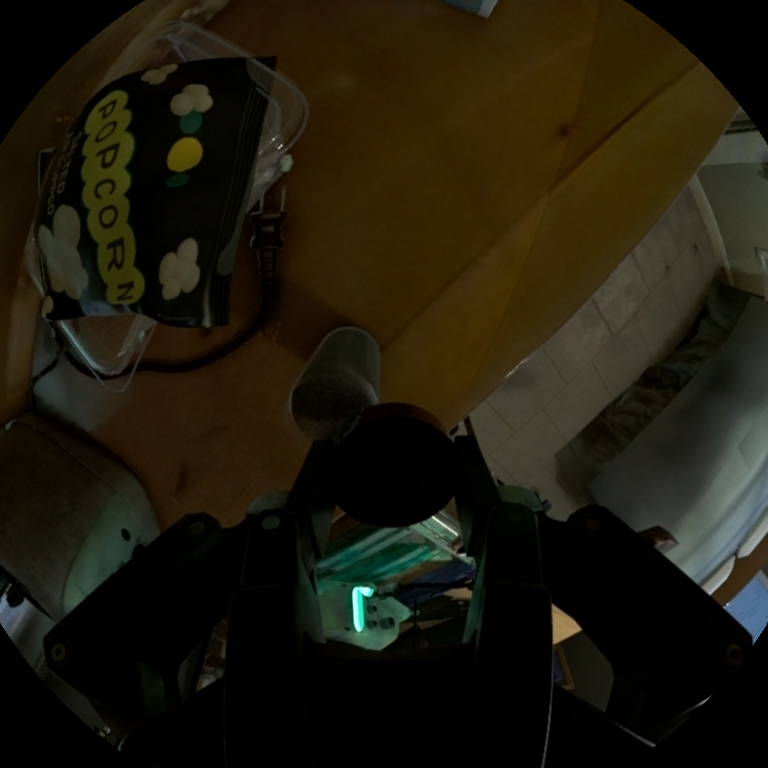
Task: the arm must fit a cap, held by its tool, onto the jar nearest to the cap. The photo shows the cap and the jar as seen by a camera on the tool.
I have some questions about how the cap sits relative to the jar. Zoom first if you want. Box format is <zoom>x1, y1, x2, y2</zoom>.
<zoom>230, 260, 550, 580</zoom>
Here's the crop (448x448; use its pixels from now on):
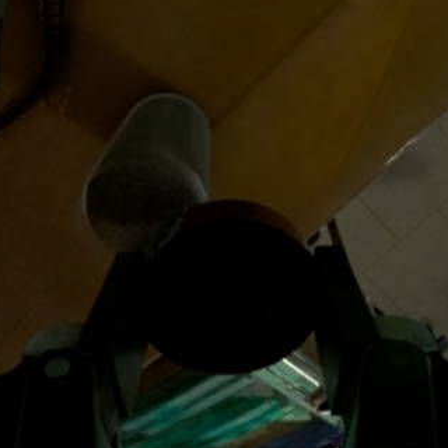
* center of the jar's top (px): x=143, y=213
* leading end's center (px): x=227, y=279
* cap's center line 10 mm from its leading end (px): x=229, y=301
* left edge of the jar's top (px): x=85, y=205
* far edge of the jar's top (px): x=139, y=262
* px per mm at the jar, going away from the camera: 2.8
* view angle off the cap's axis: 32 degrees
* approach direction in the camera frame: [-0.01, -0.38, 0.92]
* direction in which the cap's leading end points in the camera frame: [-0.04, -0.31, 0.95]
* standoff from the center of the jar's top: 29.1 mm
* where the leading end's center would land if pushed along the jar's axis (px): x=224, y=224
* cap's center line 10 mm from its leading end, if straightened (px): x=228, y=304
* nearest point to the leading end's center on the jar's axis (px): x=127, y=266
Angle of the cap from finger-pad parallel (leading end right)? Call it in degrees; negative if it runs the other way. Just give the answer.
-4
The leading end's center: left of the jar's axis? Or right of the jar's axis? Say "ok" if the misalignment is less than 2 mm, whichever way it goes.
right
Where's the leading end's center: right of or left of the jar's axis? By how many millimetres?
25.6 mm right
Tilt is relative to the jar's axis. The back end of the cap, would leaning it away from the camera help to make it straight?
Yes
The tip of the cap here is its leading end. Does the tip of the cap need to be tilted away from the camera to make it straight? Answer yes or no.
no
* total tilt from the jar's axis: 5 degrees
